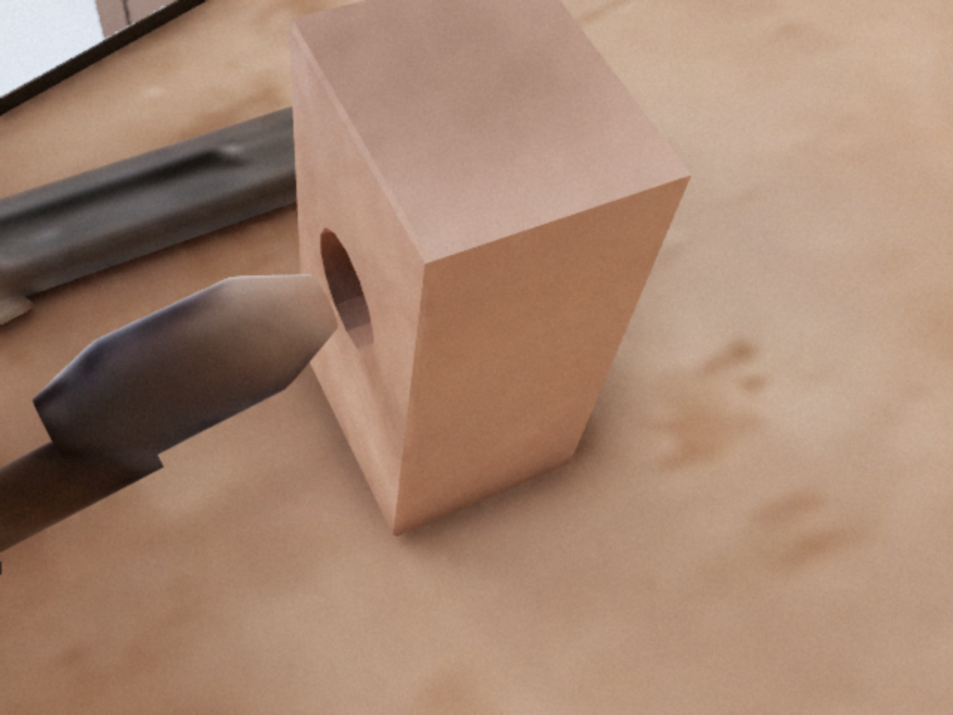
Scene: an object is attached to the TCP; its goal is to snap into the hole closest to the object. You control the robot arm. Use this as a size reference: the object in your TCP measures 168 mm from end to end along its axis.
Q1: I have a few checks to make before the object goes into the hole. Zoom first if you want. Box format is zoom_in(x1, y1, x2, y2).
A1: zoom_in(0, 70, 500, 570)
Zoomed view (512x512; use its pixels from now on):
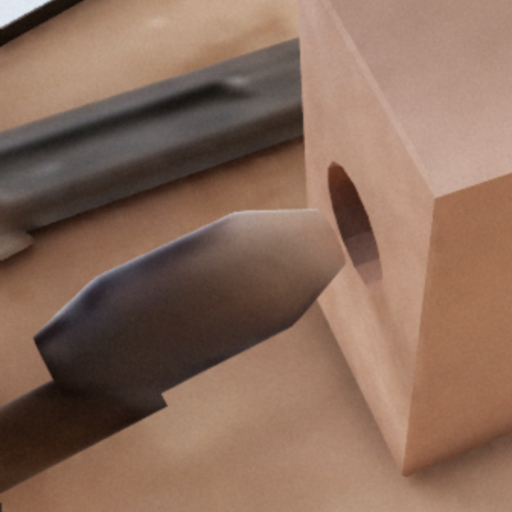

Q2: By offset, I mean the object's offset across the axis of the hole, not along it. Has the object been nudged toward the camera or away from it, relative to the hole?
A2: Away from it

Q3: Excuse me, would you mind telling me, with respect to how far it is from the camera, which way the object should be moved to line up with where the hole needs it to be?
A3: Nearer the camera

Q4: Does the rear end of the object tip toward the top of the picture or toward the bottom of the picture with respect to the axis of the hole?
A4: Down

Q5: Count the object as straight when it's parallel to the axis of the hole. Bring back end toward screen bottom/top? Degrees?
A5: Toward screen top, 8°
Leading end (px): [330, 237]
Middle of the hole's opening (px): [354, 228]
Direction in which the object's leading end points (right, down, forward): [0.83, -0.46, 0.31]
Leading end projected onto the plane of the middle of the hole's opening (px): [352, 230]
